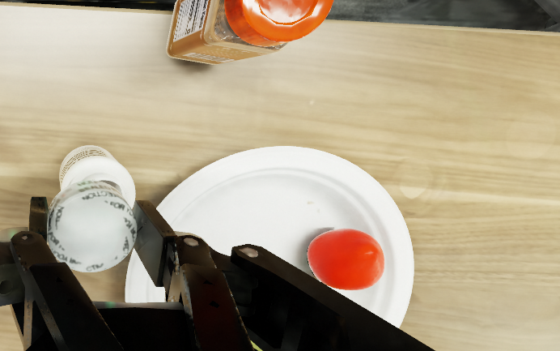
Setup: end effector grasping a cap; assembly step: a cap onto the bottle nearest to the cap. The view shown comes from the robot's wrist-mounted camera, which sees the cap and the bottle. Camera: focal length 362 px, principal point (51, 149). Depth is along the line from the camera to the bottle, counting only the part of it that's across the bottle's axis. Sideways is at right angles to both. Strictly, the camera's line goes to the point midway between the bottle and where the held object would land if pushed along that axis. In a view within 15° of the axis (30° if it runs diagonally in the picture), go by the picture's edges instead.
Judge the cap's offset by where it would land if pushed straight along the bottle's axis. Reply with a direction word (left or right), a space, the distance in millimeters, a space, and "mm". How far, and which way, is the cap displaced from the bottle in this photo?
left 9.7 mm

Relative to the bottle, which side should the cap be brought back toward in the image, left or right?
Right

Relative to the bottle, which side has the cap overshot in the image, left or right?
Left

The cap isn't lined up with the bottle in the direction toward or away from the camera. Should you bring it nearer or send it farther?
Farther

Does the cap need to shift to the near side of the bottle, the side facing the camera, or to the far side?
far

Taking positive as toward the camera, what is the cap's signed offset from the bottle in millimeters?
+7.2 mm

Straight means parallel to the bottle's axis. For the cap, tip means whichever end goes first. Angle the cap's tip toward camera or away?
away
